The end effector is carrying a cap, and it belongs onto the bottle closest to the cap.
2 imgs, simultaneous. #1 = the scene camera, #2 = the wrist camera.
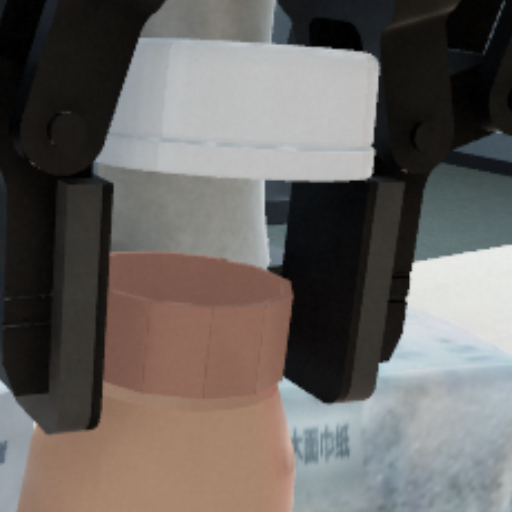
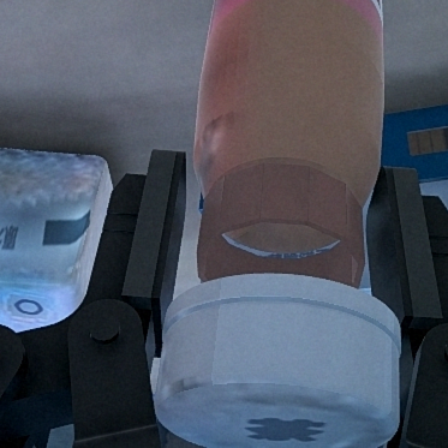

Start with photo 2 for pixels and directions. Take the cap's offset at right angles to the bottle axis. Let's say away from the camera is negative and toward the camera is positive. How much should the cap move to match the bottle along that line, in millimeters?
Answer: -11.4 mm
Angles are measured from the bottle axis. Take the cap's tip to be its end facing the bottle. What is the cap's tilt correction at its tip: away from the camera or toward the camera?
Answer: The tip needs 5° away from the camera.
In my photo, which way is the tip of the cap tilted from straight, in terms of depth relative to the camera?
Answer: Toward the camera
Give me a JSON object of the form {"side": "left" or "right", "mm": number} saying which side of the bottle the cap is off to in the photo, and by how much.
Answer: {"side": "right", "mm": 0.7}
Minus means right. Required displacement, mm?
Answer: 0.7 mm
